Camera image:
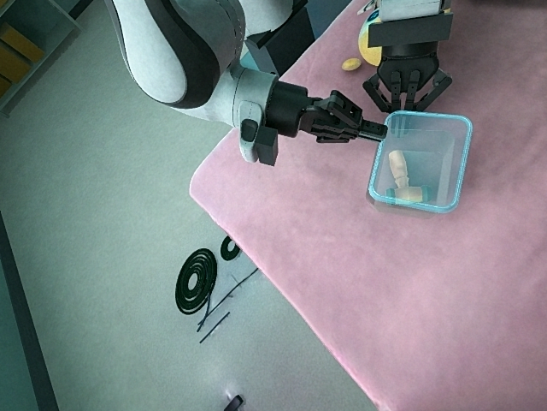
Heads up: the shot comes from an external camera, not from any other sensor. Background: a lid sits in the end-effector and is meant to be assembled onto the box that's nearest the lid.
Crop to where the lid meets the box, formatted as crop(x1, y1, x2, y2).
crop(310, 70, 490, 250)
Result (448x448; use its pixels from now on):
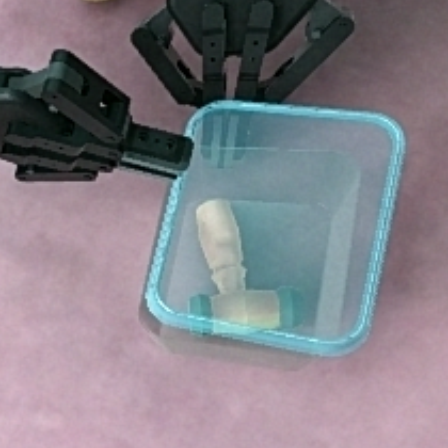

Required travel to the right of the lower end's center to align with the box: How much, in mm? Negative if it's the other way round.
-11

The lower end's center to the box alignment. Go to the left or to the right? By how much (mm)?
11 mm left

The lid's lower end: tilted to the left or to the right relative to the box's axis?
Left

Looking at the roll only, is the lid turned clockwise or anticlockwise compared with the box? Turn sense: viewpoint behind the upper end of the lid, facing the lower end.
Clockwise

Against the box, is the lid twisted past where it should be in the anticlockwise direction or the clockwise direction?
clockwise

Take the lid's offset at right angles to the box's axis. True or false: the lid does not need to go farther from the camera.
True

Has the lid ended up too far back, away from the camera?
Yes

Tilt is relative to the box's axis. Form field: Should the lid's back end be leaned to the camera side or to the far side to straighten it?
The back end should be leaned 6.6° to the far side.

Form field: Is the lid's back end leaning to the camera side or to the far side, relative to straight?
The back end leans 6.6° to the camera side.

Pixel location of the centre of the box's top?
[246, 244]

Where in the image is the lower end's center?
[271, 222]

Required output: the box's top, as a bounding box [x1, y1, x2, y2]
[132, 145, 365, 364]

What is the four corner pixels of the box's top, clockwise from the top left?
[174, 145], [365, 151], [335, 364], [132, 334]

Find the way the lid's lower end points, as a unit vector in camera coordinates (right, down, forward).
[0.32, 0.23, 0.92]

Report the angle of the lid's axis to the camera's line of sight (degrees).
23.0

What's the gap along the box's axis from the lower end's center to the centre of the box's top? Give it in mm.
Hard to tell at this size: roughly 0 to 47 mm. A closer look would settle it.

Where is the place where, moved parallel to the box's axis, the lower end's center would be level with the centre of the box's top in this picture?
[269, 232]

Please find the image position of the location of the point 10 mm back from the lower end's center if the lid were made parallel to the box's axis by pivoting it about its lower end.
[272, 213]
